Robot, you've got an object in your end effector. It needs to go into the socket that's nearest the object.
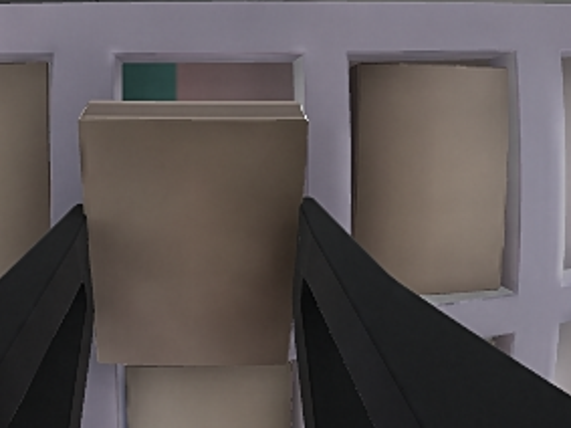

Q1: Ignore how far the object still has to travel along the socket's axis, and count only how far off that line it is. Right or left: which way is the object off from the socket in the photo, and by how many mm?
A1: Left, 3 mm
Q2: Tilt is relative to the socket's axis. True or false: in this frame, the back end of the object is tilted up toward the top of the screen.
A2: False
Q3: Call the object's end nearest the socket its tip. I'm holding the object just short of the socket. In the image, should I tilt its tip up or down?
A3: Down
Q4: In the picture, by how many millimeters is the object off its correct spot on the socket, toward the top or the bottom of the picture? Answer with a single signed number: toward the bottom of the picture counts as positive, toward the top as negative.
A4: +7 mm
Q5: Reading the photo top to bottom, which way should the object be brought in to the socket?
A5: Toward the top
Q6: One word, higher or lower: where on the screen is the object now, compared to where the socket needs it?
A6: lower
